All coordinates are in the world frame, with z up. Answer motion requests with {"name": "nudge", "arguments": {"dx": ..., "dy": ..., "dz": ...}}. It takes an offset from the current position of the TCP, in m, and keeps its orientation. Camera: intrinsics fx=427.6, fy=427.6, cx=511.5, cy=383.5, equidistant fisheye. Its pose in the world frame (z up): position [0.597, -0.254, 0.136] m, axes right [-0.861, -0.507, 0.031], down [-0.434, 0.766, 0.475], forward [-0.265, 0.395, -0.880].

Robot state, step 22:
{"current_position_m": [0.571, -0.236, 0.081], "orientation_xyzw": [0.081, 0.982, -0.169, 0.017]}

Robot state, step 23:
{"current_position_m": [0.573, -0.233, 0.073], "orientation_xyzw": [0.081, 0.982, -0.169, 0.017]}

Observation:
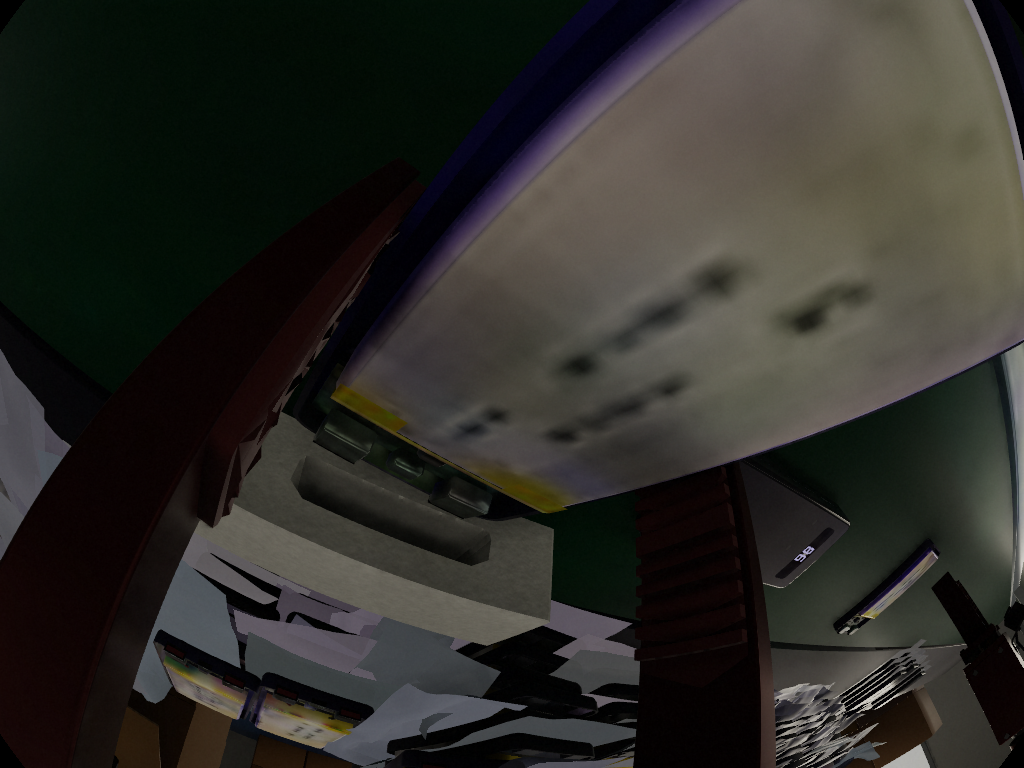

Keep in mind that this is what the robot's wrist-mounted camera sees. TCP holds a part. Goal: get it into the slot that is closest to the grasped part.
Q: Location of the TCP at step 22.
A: [0.571, -0.236, 0.081]
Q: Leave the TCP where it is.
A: {"name": "nudge", "arguments": {"dx": 0.000, "dy": 0.000, "dz": 0.000}}
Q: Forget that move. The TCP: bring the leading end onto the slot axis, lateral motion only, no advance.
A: {"name": "nudge", "arguments": {"dx": -0.006, "dy": 0.001, "dz": 0.005}}
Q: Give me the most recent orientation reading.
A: [0.081, 0.982, -0.169, 0.017]
